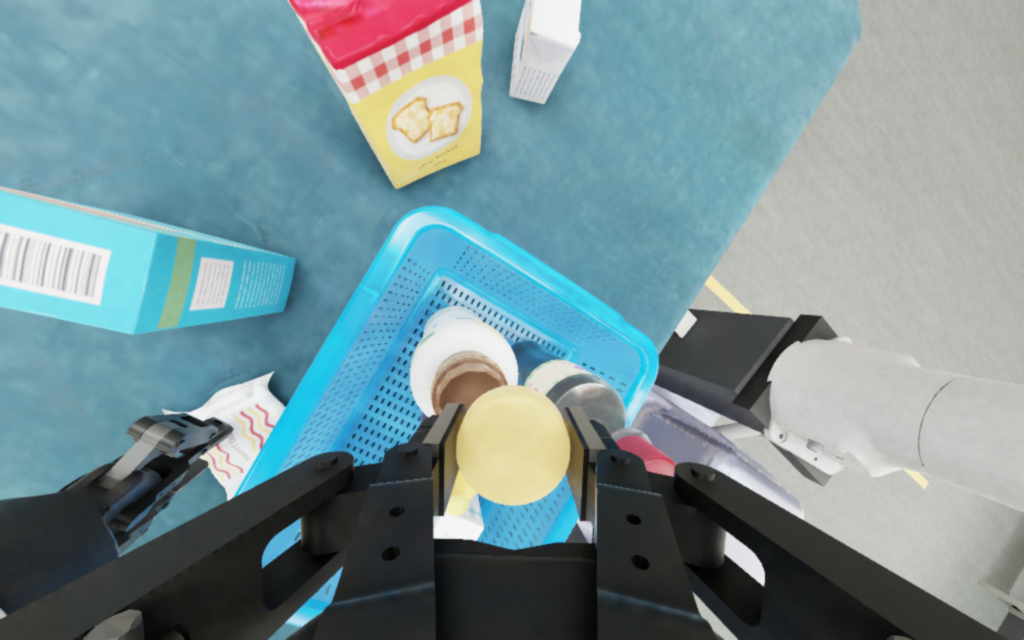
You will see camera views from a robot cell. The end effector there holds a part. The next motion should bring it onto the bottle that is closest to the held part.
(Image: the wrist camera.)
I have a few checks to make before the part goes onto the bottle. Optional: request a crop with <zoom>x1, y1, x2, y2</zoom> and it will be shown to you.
<zoom>410, 320, 650, 560</zoom>
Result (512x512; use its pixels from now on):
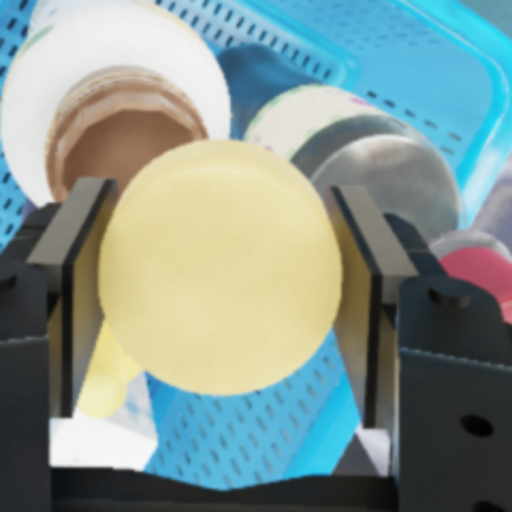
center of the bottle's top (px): (135, 179)
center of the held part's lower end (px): (220, 245)
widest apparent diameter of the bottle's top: 163 px
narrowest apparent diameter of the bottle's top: 148 px
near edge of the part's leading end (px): (183, 142)
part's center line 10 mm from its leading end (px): (219, 271)
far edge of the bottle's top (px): (162, 248)
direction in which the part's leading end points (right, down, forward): [0.02, -0.09, 1.00]
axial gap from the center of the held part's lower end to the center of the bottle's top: 26.9 mm
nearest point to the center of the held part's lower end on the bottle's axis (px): (150, 234)
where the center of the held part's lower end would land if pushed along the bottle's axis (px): (193, 189)
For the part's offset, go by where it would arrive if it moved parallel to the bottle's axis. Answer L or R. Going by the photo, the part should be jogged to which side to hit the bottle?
L
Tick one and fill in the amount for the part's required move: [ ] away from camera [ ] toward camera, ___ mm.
Toward camera, 7.5 mm
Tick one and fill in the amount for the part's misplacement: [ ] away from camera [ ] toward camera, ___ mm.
Away from camera, 7.5 mm
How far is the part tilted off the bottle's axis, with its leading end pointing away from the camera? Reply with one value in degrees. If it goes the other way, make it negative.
+6
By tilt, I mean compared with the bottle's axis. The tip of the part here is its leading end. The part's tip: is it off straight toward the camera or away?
Away, by 6°.
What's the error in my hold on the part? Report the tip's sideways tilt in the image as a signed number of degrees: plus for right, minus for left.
12°
